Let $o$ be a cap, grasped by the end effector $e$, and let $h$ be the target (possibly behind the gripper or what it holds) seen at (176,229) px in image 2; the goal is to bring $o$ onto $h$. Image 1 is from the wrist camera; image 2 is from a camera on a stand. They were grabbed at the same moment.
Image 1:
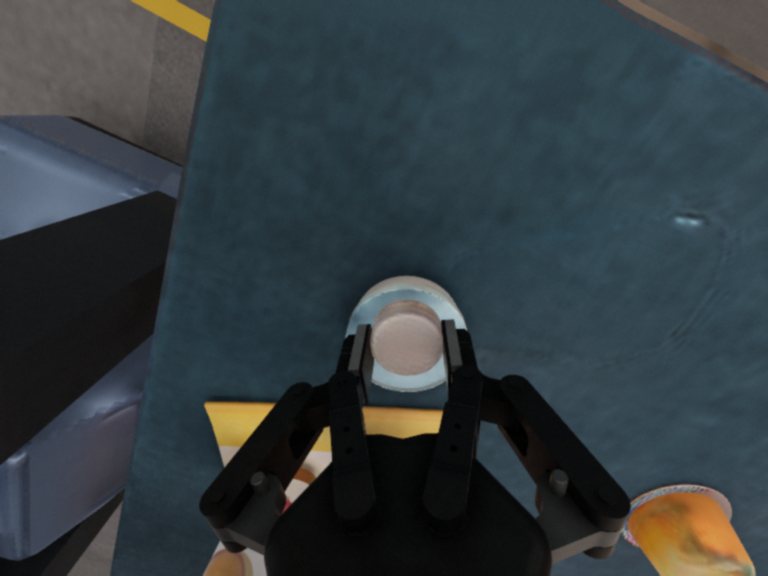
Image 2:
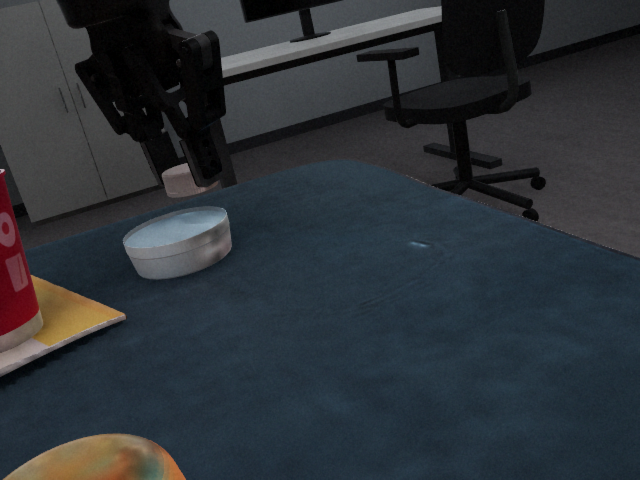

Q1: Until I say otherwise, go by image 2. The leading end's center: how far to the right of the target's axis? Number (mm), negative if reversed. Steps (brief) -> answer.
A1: Leading end at (192, 189), target at (176, 229)
Gap along the axis ≈ 23.8 mm
Pushed straight on, it lands at (201, 218)
Its miss has a component of 27.3 px right
Scale that way ≈ 1.34 px/mm
Offset = 27.3 / 1.34 = 20.4 mm
Answer: 20.4
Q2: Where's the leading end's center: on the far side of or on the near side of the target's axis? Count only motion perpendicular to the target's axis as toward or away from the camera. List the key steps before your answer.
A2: Image 2: leading end at (192, 189), target at (176, 229)
Image 1: leading end at (407, 330), target at (406, 341)
Let g be the gap along the axis, d the offset away from image 2's camera, and s the offset to the right in image 2
s ≈ 20.3 mm
In image 2 it looks 26.0 mm out along the axis: 0.96 g + 0.29 d - 0.01 s = 26.0
In image 1 it looks 0.4 mm across the axis (right is positive): -0.86 d + 0.51 s = 0.4
Solving: g = 23.8 mm, d = 11.6 mm
Answer: Far side
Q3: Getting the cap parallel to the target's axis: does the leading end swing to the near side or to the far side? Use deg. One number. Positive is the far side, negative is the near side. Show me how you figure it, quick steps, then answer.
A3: If it were straight, the cap would be seen about 76° from end-on
It's seen about 77° from end-on
Its tail end leans 77 - 76 = 1° to the far side, so its leading end points to the near side
Answer: 1
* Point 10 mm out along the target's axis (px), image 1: (406, 350)
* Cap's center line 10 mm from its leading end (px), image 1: (406, 339)
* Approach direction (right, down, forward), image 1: [0.07, -0.43, 0.90]
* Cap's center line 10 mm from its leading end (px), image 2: (189, 176)
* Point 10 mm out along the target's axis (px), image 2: (172, 217)
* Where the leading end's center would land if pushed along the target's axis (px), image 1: (407, 309)
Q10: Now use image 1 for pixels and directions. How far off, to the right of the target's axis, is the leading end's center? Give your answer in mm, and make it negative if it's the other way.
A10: 0.5
